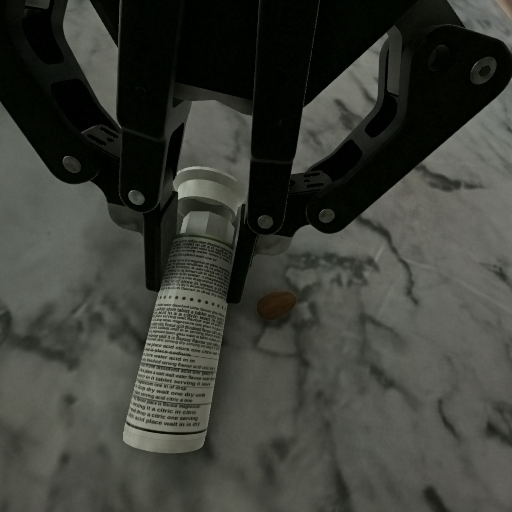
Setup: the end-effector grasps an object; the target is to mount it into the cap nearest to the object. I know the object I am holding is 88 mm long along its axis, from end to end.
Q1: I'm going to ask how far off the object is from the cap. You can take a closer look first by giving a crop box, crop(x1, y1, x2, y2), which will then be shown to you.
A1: crop(90, 150, 380, 440)
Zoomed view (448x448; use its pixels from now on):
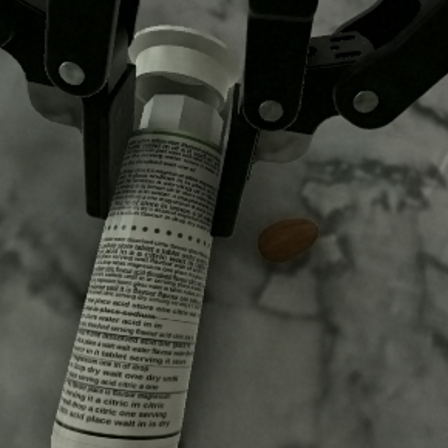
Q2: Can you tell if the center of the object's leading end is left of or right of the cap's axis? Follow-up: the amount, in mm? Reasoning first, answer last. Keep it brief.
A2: Leading end at (184, 113), cap at (178, 96)
Gap along the axis ≈ 4.9 mm
Pushed straight in, it lands at (187, 99)
Its miss has a component of 9.0 px right
Scale that way ≈ 3.34 px/mm
Offset = 9.0 / 3.34 = 2.7 mm
So: right, 2.7 mm
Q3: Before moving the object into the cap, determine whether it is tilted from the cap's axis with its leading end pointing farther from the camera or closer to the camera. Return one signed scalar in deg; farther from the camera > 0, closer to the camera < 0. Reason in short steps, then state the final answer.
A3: If it were straight, the object would be seen about 66° from end-on
It's seen about 64° from end-on
Its rear end leans 66 - 64 = 2° closer to the camera, so its leading end points farther from the camera
So: +2
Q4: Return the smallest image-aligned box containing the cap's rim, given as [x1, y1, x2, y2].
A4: [137, 74, 219, 115]
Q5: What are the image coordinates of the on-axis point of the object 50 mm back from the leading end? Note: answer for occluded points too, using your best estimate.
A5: (149, 282)
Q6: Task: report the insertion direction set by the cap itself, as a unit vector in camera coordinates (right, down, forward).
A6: [0.12, -0.93, 0.33]
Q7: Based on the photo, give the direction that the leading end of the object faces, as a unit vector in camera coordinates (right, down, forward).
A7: [0.13, -0.93, 0.35]
